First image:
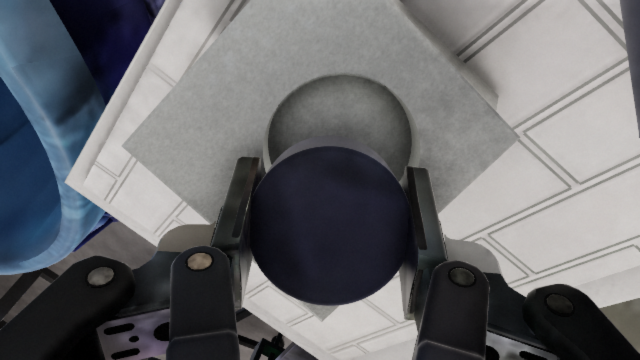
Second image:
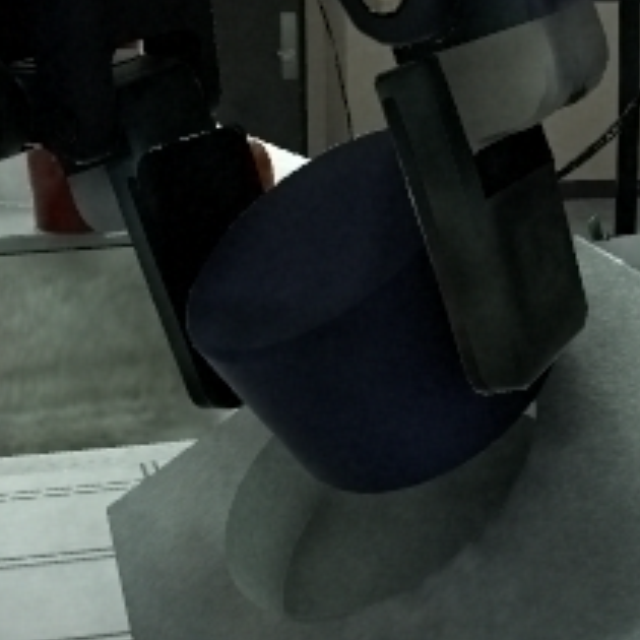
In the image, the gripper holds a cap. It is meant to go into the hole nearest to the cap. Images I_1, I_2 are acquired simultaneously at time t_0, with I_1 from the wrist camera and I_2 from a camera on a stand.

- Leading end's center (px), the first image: [329, 204]
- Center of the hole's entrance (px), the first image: [341, 153]
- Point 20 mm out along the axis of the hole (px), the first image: [344, 168]
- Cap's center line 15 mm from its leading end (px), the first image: [329, 216]
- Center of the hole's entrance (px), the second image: [371, 467]
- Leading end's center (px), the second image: [424, 372]
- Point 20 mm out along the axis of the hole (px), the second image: [289, 362]
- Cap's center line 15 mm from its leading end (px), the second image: [369, 297]
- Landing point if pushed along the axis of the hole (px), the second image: [429, 379]
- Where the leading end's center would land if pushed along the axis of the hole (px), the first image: [329, 202]
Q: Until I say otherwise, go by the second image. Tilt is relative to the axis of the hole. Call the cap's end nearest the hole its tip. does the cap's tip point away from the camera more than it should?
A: yes
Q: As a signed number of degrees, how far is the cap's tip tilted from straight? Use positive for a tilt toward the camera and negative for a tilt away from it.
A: -3°
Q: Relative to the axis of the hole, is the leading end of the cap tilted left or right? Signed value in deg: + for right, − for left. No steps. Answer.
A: 1
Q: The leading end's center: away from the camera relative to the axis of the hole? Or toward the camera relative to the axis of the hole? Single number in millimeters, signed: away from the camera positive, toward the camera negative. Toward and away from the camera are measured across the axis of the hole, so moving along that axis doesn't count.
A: 8.5
